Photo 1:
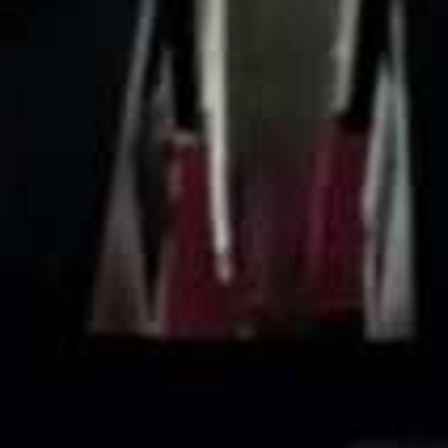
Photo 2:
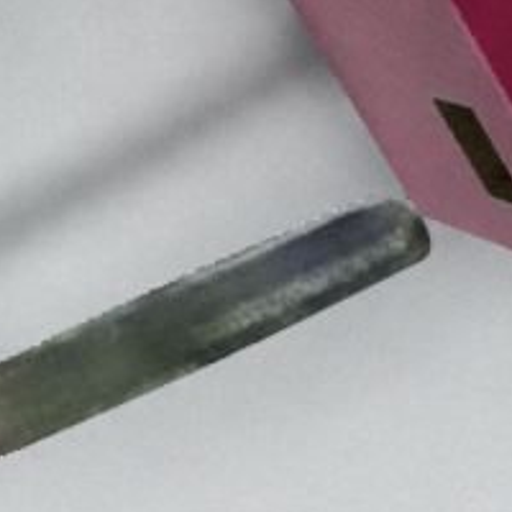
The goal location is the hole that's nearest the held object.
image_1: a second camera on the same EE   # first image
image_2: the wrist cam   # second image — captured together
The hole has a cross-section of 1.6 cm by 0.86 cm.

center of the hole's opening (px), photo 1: (309, 344)
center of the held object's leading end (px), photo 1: (265, 295)
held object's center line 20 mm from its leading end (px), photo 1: (269, 204)
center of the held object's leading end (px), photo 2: (416, 218)
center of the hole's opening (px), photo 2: (480, 153)
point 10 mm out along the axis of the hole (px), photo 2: (410, 199)
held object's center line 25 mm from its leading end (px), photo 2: (231, 302)
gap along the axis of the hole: 9.6 mm
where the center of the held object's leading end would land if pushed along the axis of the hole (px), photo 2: (482, 175)
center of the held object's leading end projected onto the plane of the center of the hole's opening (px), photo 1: (274, 326)

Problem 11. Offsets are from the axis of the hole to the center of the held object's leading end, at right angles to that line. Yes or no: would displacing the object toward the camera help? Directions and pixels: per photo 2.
Yes

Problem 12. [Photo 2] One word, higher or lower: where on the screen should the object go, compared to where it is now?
higher

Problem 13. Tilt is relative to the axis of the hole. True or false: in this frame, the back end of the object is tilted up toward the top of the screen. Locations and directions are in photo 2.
True

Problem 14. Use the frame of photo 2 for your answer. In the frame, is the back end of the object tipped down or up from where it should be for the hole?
up

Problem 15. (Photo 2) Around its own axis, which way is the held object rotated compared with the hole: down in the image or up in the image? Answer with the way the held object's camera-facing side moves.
up

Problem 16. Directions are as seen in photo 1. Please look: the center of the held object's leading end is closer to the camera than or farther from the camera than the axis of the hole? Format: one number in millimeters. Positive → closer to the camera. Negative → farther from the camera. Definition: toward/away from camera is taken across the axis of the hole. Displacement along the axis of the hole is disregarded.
-3.5

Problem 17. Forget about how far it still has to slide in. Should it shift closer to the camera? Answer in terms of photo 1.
Yes

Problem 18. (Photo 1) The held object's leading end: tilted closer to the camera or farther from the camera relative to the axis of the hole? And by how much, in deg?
3° closer

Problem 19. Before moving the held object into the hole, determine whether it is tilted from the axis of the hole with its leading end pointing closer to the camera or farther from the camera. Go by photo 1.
closer
